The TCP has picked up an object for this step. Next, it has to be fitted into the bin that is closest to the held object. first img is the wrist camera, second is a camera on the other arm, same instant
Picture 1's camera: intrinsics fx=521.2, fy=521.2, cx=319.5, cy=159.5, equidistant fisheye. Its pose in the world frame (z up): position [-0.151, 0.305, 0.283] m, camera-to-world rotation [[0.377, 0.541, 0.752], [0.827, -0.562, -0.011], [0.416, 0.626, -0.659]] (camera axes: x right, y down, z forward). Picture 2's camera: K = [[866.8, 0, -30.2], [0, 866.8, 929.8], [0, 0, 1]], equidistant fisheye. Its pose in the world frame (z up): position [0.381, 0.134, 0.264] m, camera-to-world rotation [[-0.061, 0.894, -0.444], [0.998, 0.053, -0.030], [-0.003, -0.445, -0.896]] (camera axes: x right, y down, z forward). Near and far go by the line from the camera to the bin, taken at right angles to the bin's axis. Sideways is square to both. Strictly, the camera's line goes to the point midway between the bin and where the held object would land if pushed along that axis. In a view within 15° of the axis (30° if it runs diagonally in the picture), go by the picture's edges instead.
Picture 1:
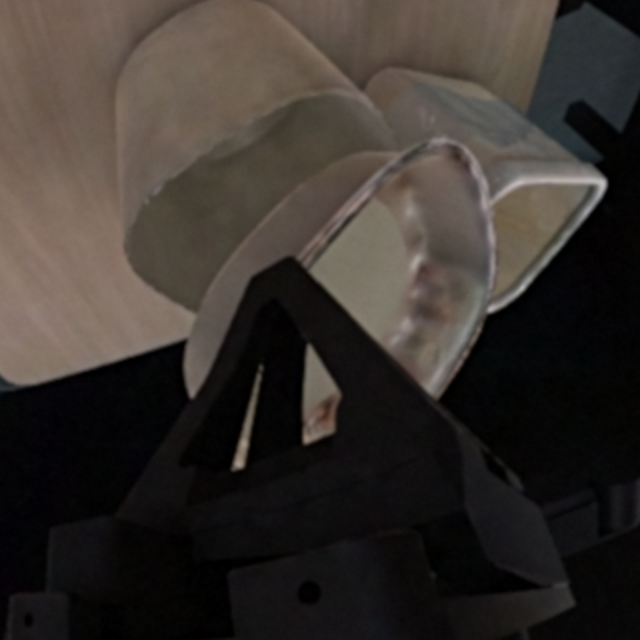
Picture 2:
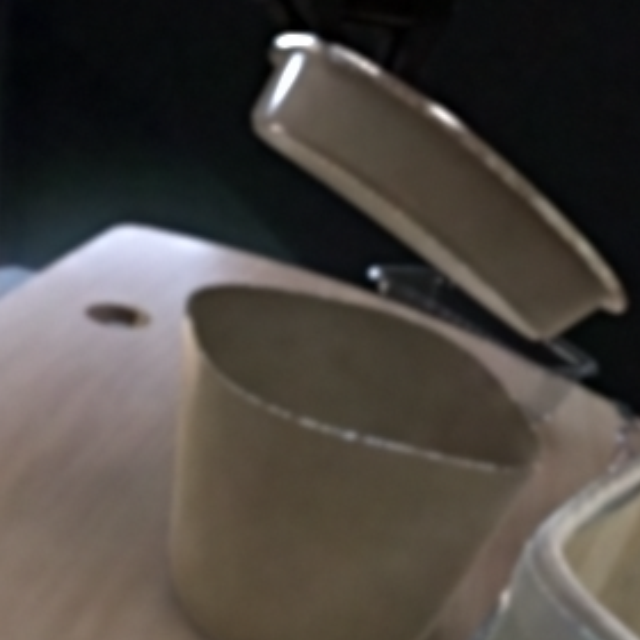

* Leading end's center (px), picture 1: [327, 311]
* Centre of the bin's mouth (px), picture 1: [284, 227]
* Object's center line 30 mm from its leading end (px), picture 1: [381, 344]
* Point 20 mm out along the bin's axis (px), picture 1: [300, 257]
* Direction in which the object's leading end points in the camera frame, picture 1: [-0.69, -0.26, 0.68]
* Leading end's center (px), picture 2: [396, 224]
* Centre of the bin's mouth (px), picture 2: [366, 361]
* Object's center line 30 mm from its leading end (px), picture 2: [440, 171]
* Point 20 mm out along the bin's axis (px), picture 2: [379, 318]
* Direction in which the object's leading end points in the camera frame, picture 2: [-0.43, 0.47, 0.77]
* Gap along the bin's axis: 58.4 mm
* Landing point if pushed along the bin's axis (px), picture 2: [361, 348]
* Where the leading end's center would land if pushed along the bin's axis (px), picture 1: [275, 214]
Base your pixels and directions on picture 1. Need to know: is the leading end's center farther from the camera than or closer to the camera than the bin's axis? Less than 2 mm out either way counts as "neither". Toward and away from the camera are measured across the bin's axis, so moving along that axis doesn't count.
Closer
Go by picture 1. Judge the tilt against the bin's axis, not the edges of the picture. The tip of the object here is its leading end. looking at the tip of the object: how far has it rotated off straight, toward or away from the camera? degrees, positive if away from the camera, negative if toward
+11°
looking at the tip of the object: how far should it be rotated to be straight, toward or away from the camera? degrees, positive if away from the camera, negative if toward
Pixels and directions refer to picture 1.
-11°
